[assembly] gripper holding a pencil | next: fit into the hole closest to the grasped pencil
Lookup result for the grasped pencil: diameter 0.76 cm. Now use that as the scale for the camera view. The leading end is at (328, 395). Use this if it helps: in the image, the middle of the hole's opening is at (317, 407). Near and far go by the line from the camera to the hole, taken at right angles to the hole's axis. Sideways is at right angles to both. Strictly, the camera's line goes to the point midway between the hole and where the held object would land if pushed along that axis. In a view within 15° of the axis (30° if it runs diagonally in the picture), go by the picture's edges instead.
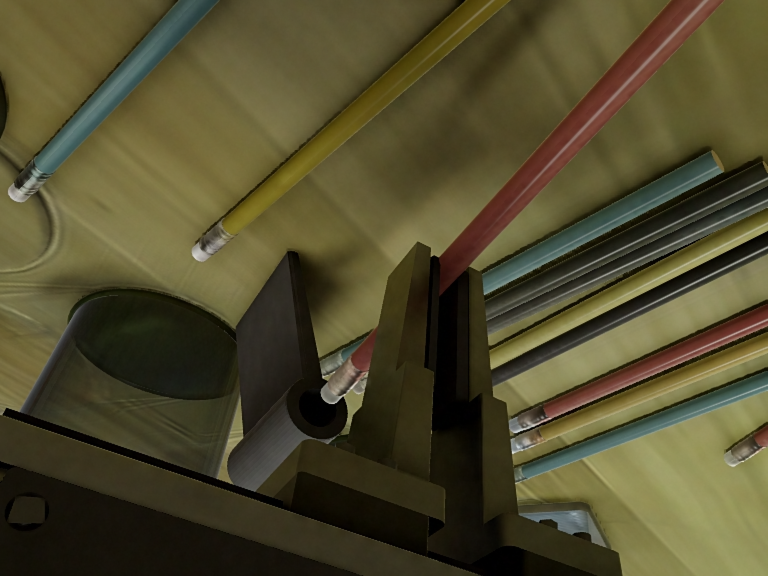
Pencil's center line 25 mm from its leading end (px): (364, 357)
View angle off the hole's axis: 34°
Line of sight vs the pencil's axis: 39°
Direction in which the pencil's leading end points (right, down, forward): [-0.49, 0.57, 0.66]
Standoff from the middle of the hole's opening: 3 mm
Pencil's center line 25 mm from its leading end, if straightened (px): (364, 362)
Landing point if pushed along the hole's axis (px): (325, 399)
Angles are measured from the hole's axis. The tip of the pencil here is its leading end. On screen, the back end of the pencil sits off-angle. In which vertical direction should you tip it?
Down
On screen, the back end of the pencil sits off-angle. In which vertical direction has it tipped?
Up
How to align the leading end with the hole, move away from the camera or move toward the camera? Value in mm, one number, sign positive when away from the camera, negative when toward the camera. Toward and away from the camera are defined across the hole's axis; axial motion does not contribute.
-4
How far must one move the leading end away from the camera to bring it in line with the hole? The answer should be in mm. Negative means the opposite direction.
-4
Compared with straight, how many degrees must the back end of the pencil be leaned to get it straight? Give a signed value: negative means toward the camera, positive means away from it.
-3°
